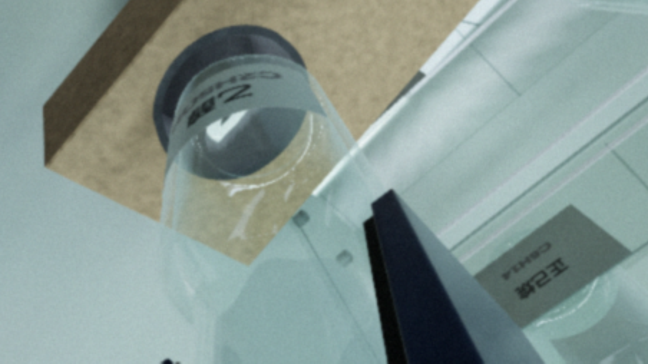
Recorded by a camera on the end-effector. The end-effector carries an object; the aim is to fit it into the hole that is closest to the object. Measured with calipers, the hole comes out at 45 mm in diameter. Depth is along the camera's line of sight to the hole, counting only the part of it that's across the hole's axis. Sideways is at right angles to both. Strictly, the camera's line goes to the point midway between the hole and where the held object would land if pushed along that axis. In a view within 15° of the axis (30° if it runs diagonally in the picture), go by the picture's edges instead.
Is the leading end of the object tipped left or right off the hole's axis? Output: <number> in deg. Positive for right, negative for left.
13.8

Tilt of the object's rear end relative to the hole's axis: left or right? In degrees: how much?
Left, 13.8 deg

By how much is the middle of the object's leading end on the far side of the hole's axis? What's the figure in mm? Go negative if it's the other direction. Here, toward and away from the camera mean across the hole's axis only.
0.7

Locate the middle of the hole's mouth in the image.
(237,108)

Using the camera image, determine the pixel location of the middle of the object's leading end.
(251,125)

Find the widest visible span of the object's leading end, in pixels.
154 px

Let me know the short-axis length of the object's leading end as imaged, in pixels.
135 px

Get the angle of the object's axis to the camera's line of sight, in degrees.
28.4 deg

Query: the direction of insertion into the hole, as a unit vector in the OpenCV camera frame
[-0.39, -0.39, 0.83]

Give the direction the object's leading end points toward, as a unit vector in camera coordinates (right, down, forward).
[-0.10, -0.43, 0.90]

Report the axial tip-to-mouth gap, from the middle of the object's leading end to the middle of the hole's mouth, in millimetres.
10.6 mm

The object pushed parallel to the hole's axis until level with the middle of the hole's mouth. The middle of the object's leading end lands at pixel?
(237,110)

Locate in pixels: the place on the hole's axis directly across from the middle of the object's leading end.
(251,123)

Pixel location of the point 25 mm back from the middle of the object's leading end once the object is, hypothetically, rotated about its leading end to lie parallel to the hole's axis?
(294,170)
